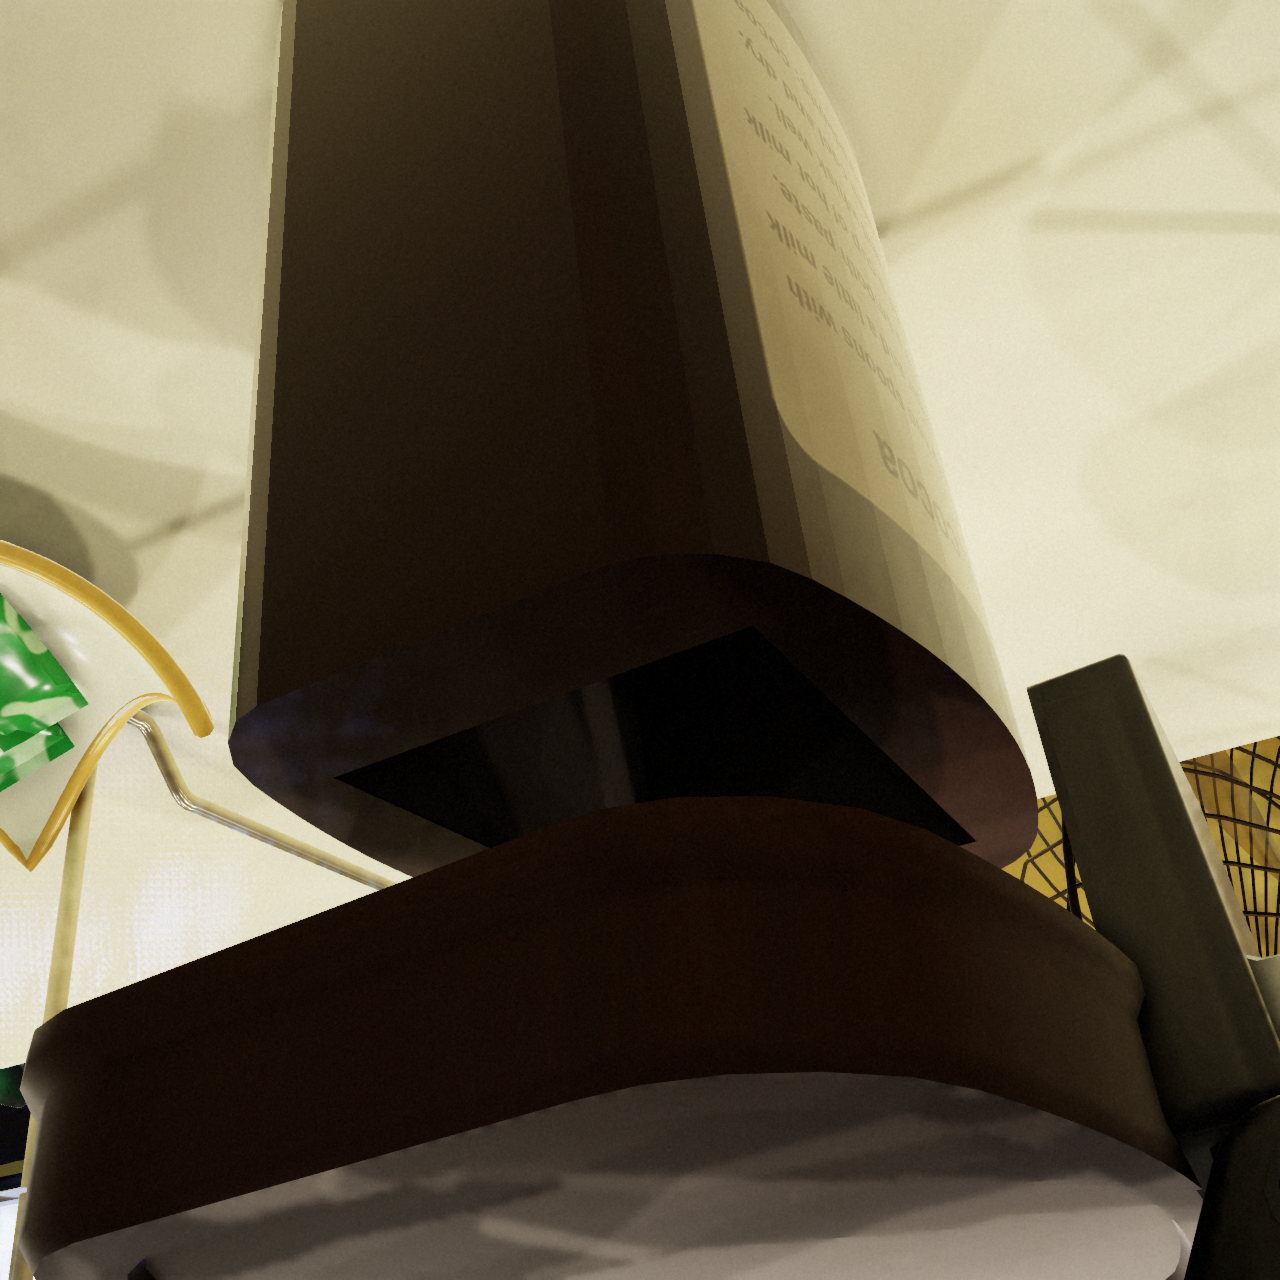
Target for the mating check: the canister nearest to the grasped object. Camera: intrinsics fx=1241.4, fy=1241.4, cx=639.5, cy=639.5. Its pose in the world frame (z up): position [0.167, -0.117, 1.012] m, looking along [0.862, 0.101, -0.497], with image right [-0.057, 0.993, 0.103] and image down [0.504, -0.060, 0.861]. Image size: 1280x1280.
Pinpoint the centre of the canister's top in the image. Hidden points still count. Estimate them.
[696, 813]
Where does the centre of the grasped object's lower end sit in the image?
[724, 1125]
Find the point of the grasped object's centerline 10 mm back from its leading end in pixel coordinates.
[741, 1262]
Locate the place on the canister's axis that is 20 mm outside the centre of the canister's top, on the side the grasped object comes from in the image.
[722, 1007]
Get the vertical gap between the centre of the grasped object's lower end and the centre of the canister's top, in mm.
33 mm
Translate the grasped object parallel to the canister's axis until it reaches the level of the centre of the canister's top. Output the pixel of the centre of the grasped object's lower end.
[676, 750]
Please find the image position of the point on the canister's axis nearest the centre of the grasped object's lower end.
[742, 1150]
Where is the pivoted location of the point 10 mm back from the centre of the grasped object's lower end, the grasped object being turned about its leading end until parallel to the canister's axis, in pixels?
[742, 1265]
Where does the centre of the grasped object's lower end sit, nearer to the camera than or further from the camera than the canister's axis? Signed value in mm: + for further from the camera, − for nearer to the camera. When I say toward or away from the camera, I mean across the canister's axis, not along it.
-16
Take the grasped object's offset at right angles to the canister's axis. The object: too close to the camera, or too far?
Too close
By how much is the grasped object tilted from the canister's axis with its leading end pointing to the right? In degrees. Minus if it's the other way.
0
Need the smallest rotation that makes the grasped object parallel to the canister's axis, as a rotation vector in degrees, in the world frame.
[-1, 8, 0]
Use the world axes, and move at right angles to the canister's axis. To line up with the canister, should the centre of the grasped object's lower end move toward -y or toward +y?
+y
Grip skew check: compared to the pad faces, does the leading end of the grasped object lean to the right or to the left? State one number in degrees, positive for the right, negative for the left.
0
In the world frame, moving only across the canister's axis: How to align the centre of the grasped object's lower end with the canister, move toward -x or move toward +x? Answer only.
+x
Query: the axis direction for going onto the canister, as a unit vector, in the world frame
[0.00, 0.00, -1.00]
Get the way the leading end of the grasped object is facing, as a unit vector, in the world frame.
[0.14, 0.02, -0.99]
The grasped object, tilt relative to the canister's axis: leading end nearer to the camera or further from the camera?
Further
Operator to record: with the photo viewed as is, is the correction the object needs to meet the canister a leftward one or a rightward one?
Rightward
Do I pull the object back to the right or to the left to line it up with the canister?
right
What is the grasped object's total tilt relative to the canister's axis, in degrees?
8°
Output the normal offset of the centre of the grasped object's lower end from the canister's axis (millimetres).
16 mm
